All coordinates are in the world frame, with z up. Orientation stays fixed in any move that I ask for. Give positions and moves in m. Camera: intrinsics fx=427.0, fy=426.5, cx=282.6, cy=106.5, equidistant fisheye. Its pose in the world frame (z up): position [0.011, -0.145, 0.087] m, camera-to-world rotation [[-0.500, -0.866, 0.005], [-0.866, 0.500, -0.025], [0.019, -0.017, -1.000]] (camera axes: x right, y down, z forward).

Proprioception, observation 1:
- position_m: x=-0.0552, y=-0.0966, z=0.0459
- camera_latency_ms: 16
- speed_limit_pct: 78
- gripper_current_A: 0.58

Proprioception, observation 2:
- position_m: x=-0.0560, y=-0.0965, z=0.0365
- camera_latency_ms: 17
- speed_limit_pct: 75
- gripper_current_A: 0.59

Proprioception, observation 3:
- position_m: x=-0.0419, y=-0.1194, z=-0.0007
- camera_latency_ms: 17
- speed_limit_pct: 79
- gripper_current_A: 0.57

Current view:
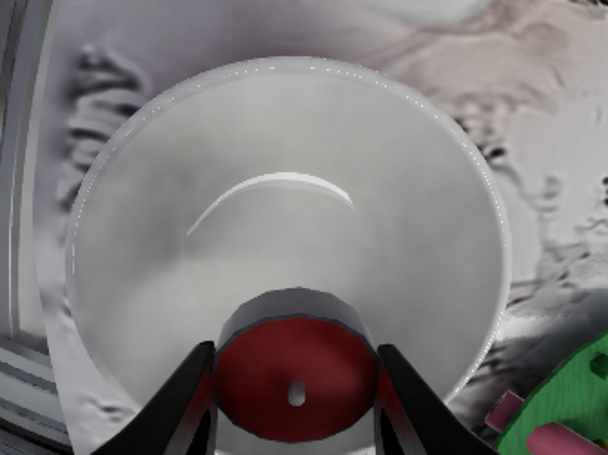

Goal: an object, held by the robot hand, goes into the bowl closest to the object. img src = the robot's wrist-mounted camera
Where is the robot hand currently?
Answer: x=-0.0419, y=-0.1194, z=-0.0007
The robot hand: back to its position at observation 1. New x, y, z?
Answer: x=-0.0552, y=-0.0966, z=0.0459
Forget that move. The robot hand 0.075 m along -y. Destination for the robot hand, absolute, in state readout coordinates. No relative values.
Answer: x=-0.0419, y=-0.1944, z=-0.0007
